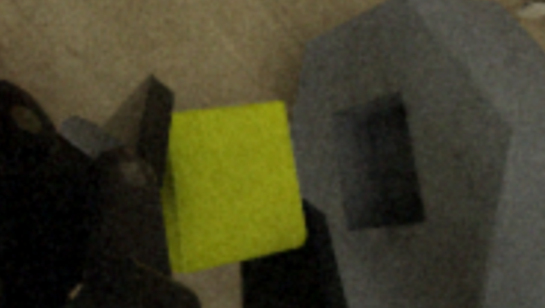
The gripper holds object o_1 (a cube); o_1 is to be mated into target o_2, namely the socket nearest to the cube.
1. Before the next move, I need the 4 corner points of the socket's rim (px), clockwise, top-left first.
[330, 114], [401, 89], [426, 222], [346, 231]
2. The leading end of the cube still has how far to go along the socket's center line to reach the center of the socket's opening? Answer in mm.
33.2 mm
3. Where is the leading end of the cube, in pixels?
[262, 174]
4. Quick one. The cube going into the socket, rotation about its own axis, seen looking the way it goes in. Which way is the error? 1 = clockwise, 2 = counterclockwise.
1
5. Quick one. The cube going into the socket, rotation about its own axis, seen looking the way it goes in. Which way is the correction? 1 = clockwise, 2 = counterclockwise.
2
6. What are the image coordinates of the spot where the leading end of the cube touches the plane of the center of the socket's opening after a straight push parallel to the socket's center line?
[374, 170]
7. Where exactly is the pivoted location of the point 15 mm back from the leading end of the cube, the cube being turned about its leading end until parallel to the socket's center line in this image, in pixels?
[204, 176]
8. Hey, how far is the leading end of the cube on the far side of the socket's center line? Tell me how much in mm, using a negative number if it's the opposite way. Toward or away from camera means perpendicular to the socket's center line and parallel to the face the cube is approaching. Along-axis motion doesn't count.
-0.2
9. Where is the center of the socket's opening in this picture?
[373, 162]
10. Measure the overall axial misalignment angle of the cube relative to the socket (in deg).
6
